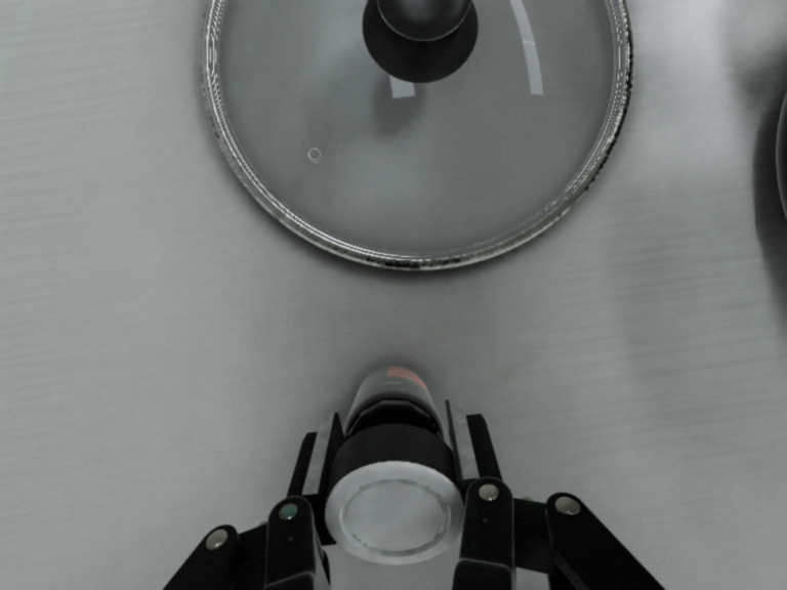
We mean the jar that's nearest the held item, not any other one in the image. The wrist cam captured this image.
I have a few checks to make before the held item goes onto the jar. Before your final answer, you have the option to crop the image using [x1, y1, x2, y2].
[290, 370, 500, 580]
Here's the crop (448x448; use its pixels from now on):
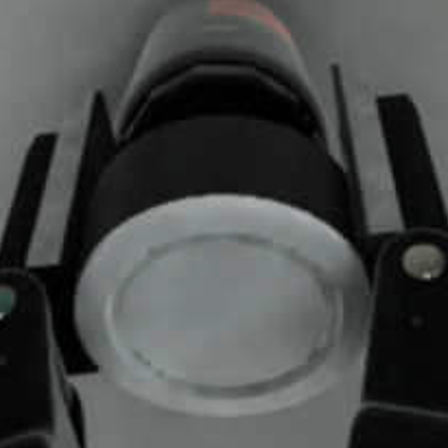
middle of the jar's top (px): [222, 176]
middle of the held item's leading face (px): [224, 221]
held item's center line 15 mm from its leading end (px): [224, 307]
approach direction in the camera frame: [-0.01, 0.03, 1.00]
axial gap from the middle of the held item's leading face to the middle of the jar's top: 15 mm
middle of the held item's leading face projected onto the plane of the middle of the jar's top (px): [223, 186]
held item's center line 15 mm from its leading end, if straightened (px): [225, 264]
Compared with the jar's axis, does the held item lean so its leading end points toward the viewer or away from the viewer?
toward
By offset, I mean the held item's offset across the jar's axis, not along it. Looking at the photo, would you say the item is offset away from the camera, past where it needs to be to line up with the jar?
Yes
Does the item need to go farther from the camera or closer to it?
Closer to the camera, by 2 mm.
